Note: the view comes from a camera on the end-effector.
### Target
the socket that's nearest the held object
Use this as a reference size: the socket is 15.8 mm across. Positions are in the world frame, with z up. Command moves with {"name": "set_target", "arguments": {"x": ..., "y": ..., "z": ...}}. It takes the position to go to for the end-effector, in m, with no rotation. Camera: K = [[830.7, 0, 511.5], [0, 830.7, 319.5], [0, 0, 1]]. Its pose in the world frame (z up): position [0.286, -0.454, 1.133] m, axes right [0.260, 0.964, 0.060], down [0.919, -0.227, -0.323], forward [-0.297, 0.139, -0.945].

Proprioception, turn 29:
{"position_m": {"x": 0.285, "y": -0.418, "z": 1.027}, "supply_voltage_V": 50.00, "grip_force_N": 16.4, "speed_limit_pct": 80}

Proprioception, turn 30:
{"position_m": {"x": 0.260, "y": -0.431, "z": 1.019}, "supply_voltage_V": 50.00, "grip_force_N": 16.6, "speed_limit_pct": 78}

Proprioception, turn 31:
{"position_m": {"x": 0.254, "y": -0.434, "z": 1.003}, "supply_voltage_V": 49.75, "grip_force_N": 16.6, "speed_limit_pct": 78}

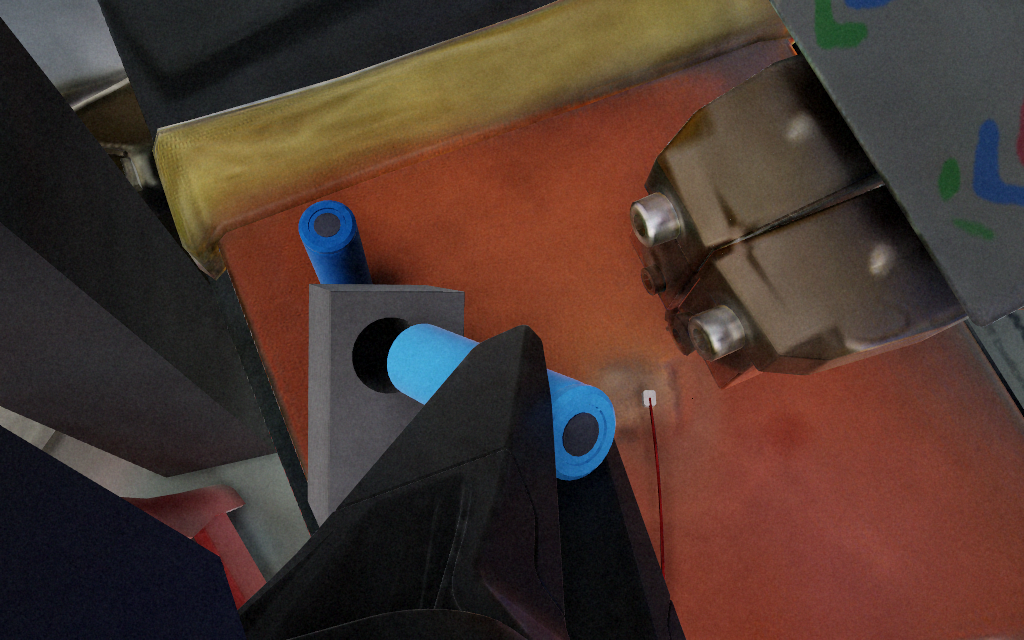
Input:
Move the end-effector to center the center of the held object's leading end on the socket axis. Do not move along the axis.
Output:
{"name": "set_target", "arguments": {"x": 0.255, "y": -0.436, "z": 1.003}}
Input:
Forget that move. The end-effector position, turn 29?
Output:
{"x": 0.285, "y": -0.418, "z": 1.027}
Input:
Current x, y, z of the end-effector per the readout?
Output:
{"x": 0.254, "y": -0.434, "z": 1.003}
